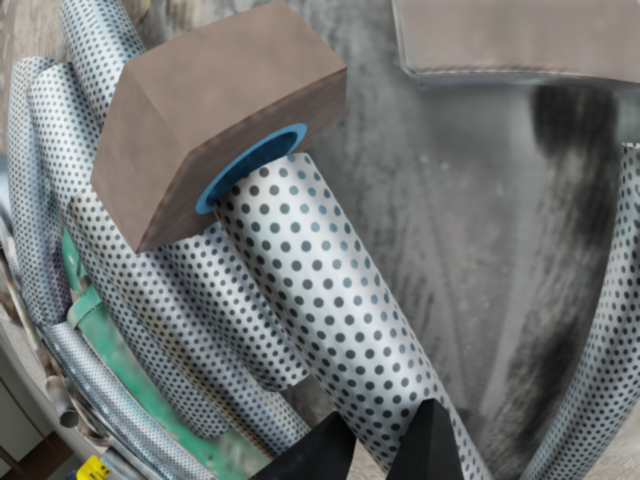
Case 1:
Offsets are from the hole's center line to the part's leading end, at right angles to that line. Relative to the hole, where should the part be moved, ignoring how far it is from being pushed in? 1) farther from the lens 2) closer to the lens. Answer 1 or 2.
2

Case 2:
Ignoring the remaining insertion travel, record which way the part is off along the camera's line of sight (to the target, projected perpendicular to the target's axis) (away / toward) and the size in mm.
Away, 2.4 mm

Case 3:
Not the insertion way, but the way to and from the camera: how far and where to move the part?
2.4 mm closer to the camera

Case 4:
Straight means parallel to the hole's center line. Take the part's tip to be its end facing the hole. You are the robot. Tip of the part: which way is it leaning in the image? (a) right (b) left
a

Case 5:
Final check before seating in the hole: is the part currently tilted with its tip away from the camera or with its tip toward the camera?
It is tilted with its tip 4° away from the camera.

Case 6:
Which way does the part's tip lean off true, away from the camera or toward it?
Away
